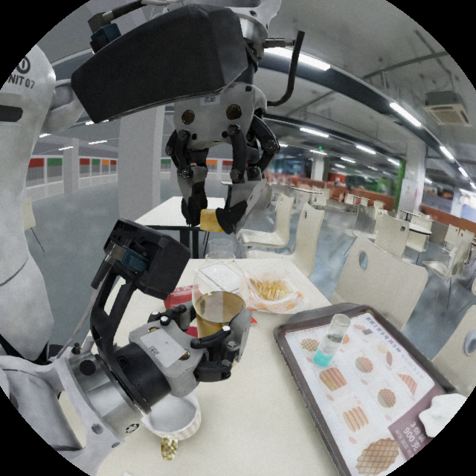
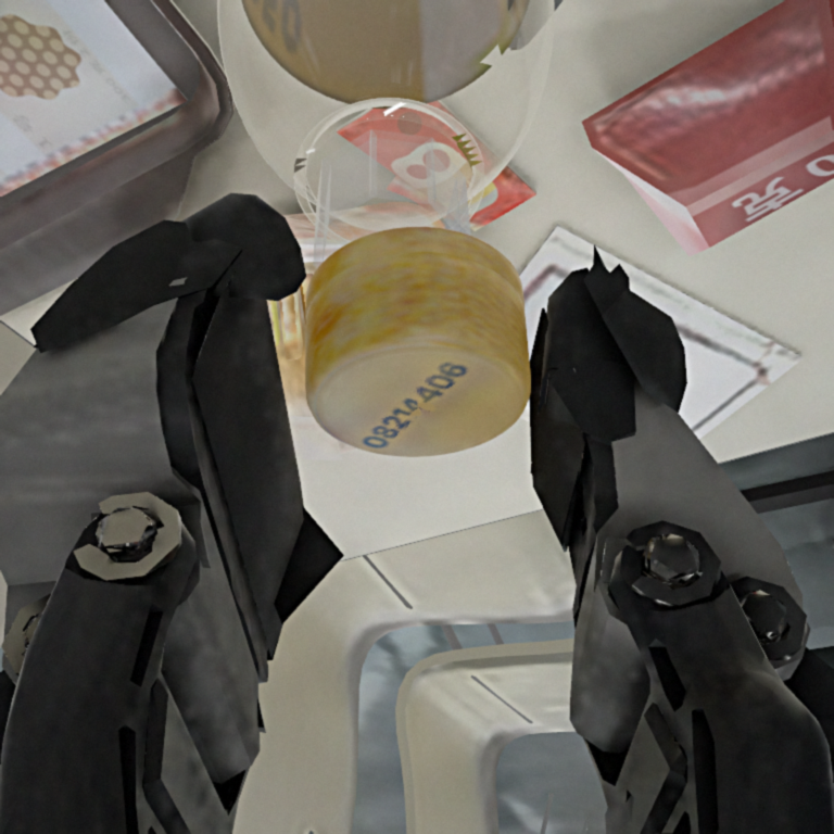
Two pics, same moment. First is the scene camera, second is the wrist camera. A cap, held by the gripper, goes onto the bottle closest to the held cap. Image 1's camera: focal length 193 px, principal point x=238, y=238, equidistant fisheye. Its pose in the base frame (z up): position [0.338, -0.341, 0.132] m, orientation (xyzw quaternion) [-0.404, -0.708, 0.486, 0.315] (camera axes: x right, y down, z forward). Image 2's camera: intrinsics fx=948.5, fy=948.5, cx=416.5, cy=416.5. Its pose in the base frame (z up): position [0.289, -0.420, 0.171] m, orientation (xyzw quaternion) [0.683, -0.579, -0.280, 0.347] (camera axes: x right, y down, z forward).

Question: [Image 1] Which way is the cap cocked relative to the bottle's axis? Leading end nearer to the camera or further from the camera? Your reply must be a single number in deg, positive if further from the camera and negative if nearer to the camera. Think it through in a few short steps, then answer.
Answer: If it were straight, the cap would be seen about 73° from end-on
It's seen about 79° from end-on
Its back end leans 79 - 73 = 6° further from the camera, so its leading end points nearer to the camera
Answer: -6
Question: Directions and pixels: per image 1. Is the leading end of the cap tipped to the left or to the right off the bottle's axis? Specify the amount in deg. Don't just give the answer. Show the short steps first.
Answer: Leading end at x=215, y=228
10 mm back along its center line: x=216, y=217
If it were straight, that would be at x=215, y=218
The difference has a component of 0.3 px to the right
At about 1.1 px/mm, that's 0.3 / 1.1 = 0.3 mm
Its back end leans asin(0.3 / 10) = 2° that way, so its leading end points to the left
Answer: 2 degrees left
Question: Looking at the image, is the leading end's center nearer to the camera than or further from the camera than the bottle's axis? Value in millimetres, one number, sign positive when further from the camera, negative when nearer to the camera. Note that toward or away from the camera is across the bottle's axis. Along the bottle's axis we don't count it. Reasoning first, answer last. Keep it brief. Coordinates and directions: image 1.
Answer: Image 1: leading end at x=215, y=228, bottle at x=220, y=242
Image 2: leading end at x=414, y=299, bottle at x=391, y=251
Let g be the gap along the axis, d the offset away from image 1's camera, and s the offset to the right in image 1
s ≈ -4.8 mm
In image 1 it looks 12.4 mm out along the axis: 0.94 g + 0.35 d = 12.4
In image 2 it looks 3.1 mm across the axis (right is positive): 0.42 d - 0.91 s = 3.1
Solving: g = 14.3 mm, d = -3.0 mm
Answer: -3.0
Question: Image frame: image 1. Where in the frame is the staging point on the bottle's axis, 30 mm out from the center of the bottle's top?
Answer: x=221, y=211
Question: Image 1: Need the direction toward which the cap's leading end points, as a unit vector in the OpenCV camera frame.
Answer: [-0.07, 0.97, 0.24]
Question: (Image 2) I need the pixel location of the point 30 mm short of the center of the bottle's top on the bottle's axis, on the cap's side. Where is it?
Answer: x=391, y=412
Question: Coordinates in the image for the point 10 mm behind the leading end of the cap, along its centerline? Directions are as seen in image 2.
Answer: x=417, y=360
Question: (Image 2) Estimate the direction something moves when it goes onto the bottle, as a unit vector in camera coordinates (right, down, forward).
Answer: [-0.02, -0.80, 0.60]
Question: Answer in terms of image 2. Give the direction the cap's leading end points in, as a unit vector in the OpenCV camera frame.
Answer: [-0.03, -0.85, 0.52]
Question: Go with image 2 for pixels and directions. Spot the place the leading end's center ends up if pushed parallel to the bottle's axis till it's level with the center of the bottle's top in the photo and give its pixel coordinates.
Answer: x=412, y=227
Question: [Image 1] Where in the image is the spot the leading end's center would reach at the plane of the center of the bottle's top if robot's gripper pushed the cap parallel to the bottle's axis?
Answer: x=215, y=243
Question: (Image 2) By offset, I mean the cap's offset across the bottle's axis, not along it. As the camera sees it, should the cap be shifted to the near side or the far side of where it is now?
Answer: the far side
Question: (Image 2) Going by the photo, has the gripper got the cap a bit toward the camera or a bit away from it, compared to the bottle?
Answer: A bit toward the camera, 4.7 mm.
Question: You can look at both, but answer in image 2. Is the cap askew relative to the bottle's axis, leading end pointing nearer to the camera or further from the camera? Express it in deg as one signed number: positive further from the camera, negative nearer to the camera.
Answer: -5
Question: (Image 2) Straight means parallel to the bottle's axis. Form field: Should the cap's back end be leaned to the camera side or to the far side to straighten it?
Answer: The back end should be leaned 5° to the camera side.
